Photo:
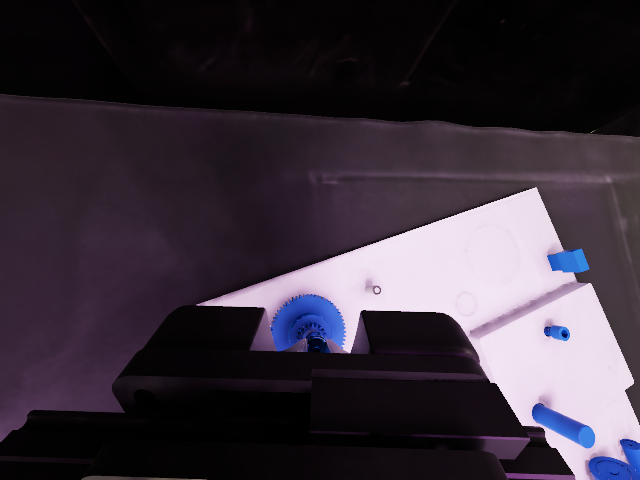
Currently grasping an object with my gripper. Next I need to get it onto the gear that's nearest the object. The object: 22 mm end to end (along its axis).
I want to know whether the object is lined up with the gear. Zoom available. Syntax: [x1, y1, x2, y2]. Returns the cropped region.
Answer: [260, 280, 360, 380]
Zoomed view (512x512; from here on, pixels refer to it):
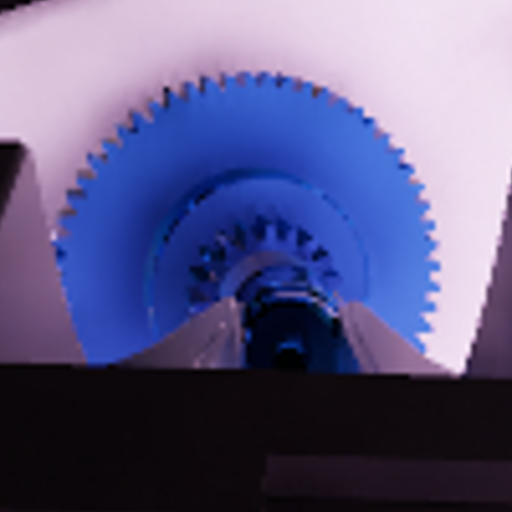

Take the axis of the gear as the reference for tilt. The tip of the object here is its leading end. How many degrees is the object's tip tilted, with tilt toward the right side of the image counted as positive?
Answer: 12°

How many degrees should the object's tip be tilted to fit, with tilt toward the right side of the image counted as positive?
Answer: -12°

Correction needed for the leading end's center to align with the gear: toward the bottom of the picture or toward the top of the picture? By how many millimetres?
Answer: up, 0.5 mm

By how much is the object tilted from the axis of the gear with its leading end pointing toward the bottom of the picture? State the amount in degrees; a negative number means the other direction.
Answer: 8

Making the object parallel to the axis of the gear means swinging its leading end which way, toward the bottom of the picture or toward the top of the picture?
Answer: up
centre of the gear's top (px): (282, 324)
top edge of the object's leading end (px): (292, 281)
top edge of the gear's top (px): (282, 264)
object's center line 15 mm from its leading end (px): (290, 356)
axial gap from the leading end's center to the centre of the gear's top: 7.2 mm
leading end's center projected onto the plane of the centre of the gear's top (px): (282, 328)
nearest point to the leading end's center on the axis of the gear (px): (292, 338)
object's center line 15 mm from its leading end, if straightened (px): (316, 374)
